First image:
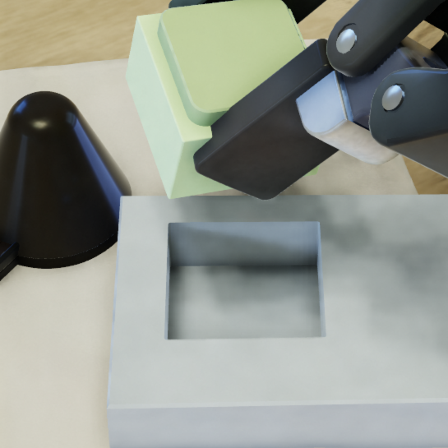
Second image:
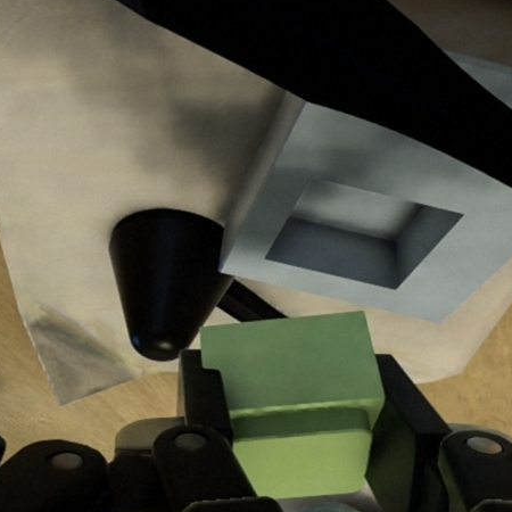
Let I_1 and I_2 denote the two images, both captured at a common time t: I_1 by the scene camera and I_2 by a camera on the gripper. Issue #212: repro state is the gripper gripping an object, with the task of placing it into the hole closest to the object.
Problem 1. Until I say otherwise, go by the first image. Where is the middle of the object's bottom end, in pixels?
(220, 125)

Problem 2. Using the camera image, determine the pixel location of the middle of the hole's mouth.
(244, 278)

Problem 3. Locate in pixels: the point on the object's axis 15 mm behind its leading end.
(232, 80)

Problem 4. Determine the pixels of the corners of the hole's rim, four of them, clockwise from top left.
(168, 222), (319, 221), (326, 337), (163, 339)

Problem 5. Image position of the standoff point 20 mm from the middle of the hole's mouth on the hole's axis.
(245, 213)

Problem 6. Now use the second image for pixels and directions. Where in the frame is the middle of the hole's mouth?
(357, 238)

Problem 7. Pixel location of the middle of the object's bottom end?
(281, 362)

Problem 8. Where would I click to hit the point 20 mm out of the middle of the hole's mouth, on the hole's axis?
(354, 315)

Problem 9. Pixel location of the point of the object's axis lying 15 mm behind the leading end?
(291, 426)

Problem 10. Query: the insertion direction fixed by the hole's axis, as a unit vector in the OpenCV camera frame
[0.17, -0.84, 0.52]

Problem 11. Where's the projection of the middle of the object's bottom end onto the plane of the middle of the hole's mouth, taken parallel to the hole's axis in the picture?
(292, 236)

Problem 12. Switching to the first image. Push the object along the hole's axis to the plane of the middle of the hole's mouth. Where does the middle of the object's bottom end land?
(221, 232)

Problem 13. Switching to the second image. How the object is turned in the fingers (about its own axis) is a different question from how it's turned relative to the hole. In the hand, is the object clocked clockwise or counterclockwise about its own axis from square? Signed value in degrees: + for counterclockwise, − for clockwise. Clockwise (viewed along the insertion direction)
9

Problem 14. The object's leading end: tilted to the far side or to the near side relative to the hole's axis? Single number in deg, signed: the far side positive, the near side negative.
6

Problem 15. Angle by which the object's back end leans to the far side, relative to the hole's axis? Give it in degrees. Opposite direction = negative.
-6

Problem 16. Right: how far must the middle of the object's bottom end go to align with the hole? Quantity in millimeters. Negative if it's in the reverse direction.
14.4

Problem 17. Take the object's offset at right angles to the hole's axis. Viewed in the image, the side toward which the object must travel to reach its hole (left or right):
Right

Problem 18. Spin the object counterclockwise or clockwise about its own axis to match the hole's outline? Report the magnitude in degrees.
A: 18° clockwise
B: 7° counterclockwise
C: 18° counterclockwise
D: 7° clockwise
A

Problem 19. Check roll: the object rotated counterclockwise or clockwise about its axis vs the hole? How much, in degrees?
18° counterclockwise

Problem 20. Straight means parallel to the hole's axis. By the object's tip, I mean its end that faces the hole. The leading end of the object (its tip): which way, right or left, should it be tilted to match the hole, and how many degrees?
Right, 12°

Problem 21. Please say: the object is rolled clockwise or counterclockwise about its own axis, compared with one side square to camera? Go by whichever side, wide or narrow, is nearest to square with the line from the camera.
Clockwise

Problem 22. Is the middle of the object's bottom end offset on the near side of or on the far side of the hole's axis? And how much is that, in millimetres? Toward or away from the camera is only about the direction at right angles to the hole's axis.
0.5 mm to the far side
